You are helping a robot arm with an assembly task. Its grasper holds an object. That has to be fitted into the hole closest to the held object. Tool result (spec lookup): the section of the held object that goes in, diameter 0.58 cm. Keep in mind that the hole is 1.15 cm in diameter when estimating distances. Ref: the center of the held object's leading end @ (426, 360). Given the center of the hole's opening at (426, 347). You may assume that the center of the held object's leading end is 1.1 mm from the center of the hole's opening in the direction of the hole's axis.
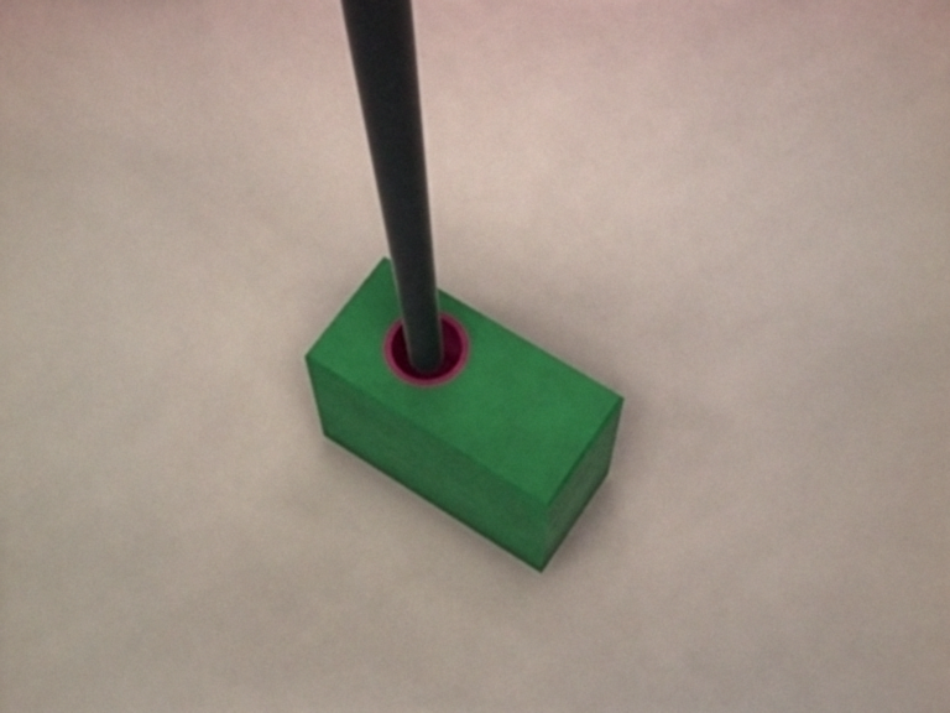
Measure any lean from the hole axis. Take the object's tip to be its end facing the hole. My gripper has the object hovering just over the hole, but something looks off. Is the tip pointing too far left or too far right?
Too far right.
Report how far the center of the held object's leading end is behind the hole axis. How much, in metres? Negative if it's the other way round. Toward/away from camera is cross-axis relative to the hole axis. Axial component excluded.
-0.0029
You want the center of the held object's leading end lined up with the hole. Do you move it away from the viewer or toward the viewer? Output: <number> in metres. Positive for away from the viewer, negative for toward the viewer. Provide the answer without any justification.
+0.0029
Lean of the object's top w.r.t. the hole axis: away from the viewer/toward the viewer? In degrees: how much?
Away, 5 degrees
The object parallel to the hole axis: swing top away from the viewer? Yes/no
No
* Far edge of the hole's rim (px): (424, 315)
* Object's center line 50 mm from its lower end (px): (399, 166)
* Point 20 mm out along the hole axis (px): (422, 287)
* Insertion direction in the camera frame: [0.00, 0.44, 0.90]
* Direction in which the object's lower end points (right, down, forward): [0.04, 0.51, 0.86]
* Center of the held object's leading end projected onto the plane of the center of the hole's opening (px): (427, 363)
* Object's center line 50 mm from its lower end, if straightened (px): (414, 191)
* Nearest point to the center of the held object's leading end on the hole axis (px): (426, 344)
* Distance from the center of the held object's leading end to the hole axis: 0.0029 m
